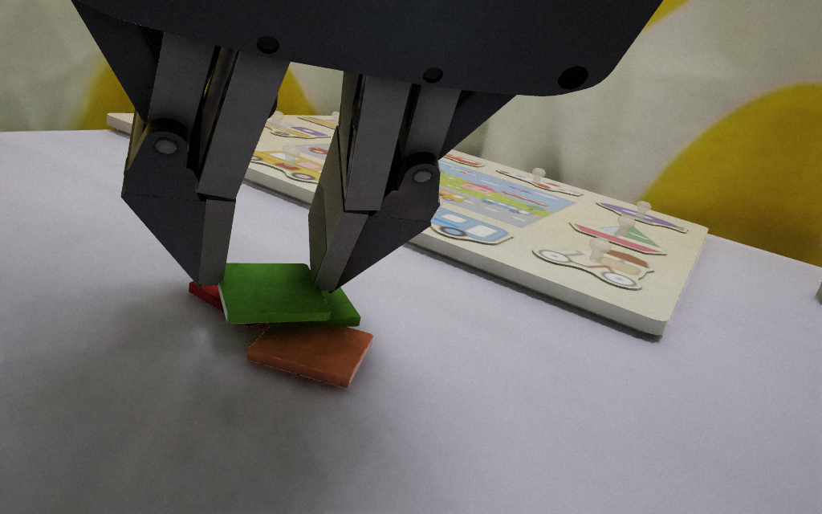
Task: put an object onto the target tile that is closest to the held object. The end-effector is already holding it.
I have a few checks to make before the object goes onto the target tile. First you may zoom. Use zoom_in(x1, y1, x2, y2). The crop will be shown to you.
zoom_in(80, 144, 450, 514)
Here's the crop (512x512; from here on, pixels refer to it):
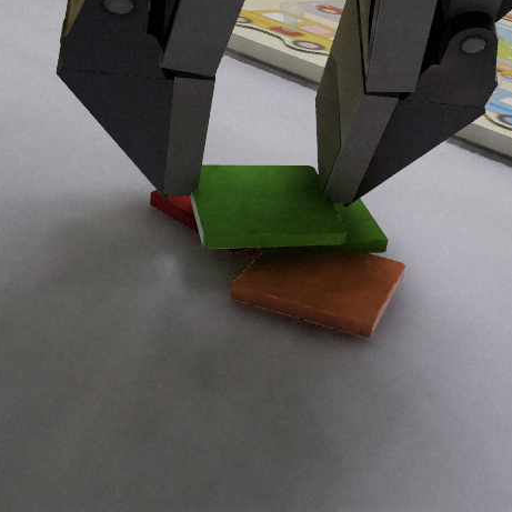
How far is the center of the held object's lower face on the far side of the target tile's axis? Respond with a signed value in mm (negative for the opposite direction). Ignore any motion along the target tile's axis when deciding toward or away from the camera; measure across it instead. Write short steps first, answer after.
Bottom at (262, 210), target tile at (311, 210)
Gap along the axis ≈ 2.6 mm
Pushed straight on, it lands at (260, 222)
Its miss has a component of 19.6 px closer to the camera
Scale that way ≈ 2.12 px/mm
Offset = 19.6 / 2.12 = 9.2 mm
So: -9.2
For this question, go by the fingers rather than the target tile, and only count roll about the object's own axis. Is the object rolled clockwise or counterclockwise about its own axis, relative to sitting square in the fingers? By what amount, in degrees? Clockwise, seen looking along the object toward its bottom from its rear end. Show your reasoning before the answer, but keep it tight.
Across its bottom, its midline runs from (193, 211) to (327, 209)
Square in the fingers, that would run from (192, 206) to (329, 213)
So it's rolled about 7° counterclockwise
So: 7° counterclockwise
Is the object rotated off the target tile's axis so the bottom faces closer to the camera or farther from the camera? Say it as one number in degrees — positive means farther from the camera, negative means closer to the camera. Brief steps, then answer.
Bottom at (262, 210)
10 mm back along its center line: (269, 164)
If it were straight, that would be at (270, 162)
The difference has a component of 2.1 px closer to the camera
At about 1.97 px/mm, that's 2.1 / 1.97 = 1.1 mm
Its rear end leans asin(1.1 / 10) = 6° that way, so its bottom points farther from the camera
So: 6
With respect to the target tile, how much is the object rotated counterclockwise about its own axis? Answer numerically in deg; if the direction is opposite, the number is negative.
1
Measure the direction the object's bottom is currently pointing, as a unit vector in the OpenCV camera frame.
[-0.21, 0.88, 0.42]
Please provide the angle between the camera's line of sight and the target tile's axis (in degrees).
66
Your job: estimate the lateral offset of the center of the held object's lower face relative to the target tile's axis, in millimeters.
13.1
